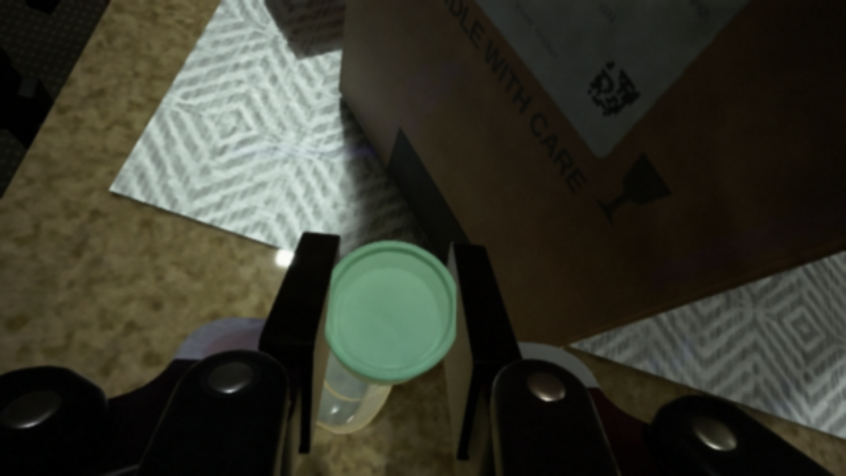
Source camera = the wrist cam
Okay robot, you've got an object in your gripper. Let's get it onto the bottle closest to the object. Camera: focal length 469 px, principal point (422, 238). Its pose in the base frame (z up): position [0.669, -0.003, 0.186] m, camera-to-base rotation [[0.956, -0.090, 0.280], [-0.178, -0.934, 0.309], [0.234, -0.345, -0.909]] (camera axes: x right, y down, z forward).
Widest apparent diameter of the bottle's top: 79 px
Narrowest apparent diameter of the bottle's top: 76 px
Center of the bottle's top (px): (359, 359)

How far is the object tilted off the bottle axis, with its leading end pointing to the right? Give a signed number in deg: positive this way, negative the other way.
+6

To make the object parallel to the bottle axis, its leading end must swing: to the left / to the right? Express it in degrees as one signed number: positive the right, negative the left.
-6
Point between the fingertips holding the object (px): (390, 283)
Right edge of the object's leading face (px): (442, 327)
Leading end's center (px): (385, 326)
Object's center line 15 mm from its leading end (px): (389, 312)
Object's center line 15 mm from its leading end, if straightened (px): (398, 312)

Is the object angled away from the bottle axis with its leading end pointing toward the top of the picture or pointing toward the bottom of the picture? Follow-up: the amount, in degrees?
1° up

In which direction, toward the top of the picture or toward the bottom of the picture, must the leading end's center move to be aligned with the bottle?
Down

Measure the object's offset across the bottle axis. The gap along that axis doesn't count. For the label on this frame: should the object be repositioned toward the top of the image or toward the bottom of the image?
Bottom

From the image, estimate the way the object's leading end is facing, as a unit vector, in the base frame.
[0.11, -0.01, -0.99]
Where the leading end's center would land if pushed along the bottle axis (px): (372, 340)

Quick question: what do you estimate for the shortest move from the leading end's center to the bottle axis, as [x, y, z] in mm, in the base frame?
[-3.9, -4.0, 0.0]

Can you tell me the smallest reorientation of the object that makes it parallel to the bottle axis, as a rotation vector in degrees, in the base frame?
[1, 6, 0]

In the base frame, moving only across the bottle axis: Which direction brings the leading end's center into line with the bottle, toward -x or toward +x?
-x

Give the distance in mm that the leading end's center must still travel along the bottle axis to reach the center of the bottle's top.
Hard to tell from nearly end-on: about 19 to 32 mm. A side view would settle it.
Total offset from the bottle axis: 5.6 mm
